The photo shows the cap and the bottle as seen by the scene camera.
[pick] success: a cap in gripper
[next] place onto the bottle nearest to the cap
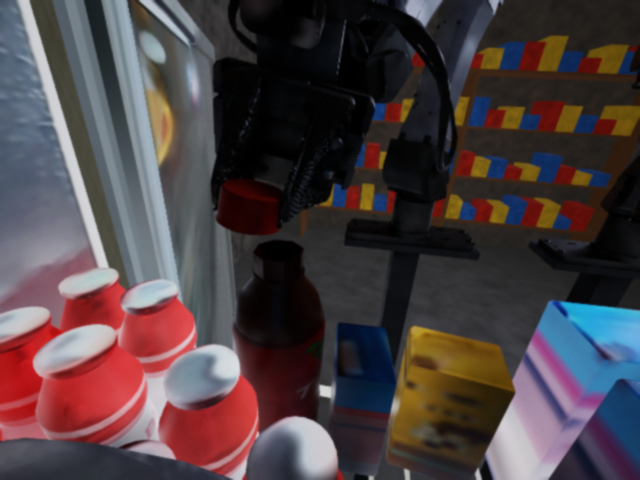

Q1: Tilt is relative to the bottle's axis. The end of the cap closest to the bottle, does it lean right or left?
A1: It leans left.
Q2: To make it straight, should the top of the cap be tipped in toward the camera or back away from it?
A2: It should be tipped 2 degrees back away from the camera.
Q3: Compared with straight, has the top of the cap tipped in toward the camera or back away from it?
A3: It has tipped 2 degrees in toward the camera.
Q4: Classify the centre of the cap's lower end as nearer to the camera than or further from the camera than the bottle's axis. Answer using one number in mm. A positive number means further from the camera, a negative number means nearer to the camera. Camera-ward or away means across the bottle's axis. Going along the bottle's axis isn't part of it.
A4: 6
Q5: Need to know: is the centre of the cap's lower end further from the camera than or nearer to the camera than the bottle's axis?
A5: further
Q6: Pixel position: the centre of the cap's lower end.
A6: [249, 220]
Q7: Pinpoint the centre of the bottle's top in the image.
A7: [279, 250]
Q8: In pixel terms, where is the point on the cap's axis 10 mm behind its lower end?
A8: [252, 200]
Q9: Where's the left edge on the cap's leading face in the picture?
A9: [215, 215]
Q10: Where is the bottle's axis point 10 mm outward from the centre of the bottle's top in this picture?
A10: [278, 231]
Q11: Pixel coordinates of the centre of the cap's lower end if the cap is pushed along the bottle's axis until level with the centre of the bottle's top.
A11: [250, 245]
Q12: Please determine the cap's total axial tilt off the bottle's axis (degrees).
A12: 11°
